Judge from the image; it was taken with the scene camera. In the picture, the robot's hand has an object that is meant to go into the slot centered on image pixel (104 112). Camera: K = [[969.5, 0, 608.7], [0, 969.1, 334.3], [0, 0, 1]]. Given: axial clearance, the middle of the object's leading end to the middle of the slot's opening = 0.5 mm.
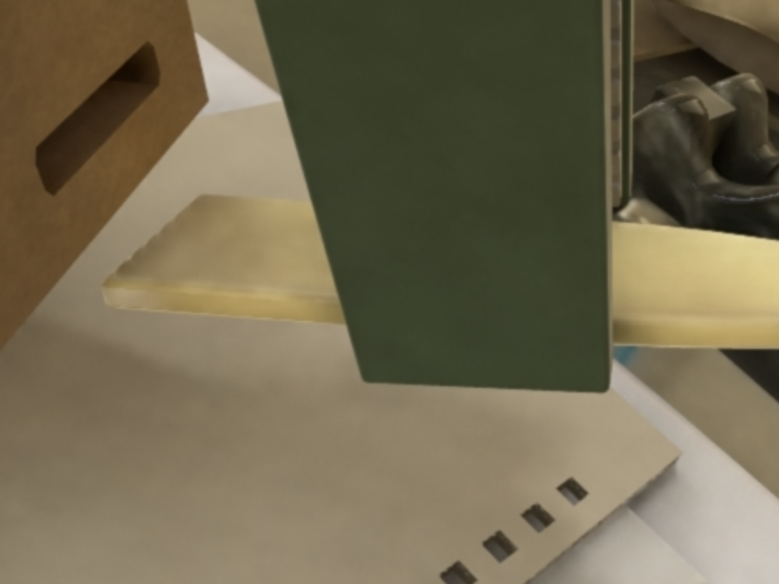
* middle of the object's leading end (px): x=152, y=246
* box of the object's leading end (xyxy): [95, 190, 199, 311]
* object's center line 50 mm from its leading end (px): x=611, y=278
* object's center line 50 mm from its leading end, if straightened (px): x=610, y=289
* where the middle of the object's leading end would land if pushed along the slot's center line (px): x=148, y=245

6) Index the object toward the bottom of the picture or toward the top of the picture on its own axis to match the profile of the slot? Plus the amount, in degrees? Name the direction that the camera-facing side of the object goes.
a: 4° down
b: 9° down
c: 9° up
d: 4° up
b

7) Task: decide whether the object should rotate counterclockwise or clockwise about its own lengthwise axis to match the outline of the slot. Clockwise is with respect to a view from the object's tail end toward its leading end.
counterclockwise

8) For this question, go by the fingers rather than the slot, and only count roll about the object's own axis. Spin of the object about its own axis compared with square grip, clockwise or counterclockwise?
clockwise

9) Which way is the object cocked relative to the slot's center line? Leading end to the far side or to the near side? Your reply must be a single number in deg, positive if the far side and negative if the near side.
+1

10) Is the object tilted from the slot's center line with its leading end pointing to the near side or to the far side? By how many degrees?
far side, 1°

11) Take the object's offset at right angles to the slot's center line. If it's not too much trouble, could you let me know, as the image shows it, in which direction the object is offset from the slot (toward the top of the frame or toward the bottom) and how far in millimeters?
Toward the bottom of the frame, 13 mm

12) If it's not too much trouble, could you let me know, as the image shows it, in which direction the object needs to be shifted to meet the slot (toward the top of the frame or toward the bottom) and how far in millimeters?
Toward the top of the frame, 13 mm

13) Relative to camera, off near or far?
Far

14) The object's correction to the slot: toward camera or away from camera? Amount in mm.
Toward camera, 10 mm.

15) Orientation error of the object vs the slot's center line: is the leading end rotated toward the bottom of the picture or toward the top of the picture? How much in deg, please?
down, 1°
